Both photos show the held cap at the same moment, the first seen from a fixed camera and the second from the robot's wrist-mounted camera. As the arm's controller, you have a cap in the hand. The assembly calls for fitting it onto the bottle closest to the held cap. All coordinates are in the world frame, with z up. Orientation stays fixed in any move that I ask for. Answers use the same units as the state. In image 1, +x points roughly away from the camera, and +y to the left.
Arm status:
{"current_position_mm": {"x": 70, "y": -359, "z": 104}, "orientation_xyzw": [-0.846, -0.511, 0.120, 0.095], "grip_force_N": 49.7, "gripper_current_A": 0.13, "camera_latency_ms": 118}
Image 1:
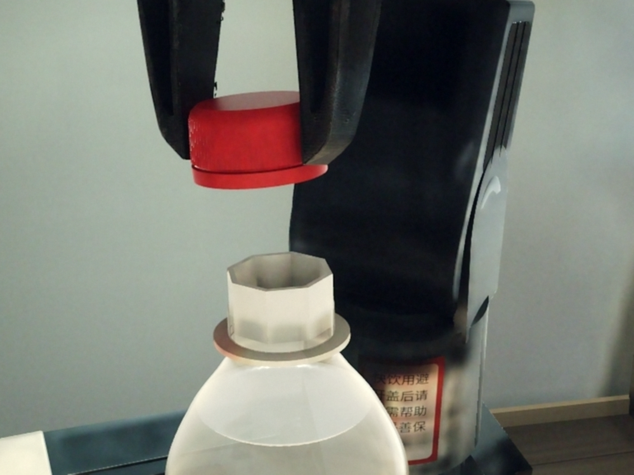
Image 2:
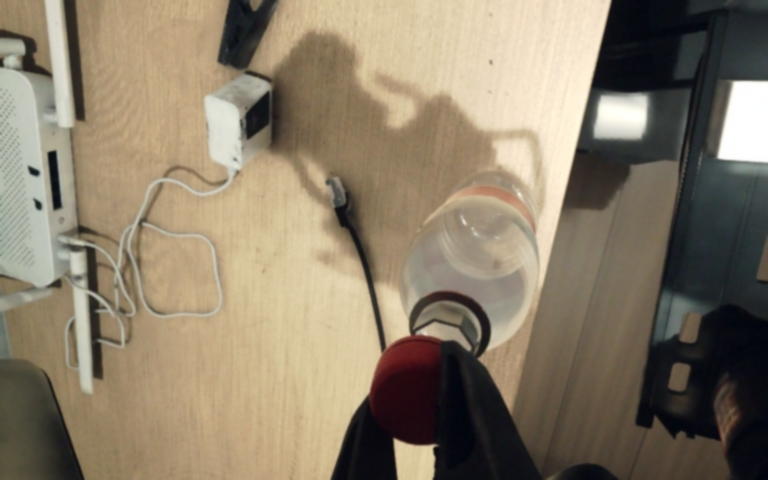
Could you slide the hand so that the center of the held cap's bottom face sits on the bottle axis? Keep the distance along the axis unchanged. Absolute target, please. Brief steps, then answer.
Now at {"x": 70, "y": -359, "z": 104}
Move by {"x": 3, "y": -3, "z": 0}
x: 70 + 3 = 73
y: -359 - 3 = -362
z: 104 + 0 = 104
Answer: {"x": 73, "y": -362, "z": 104}
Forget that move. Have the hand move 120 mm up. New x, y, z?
{"x": 70, "y": -359, "z": 224}
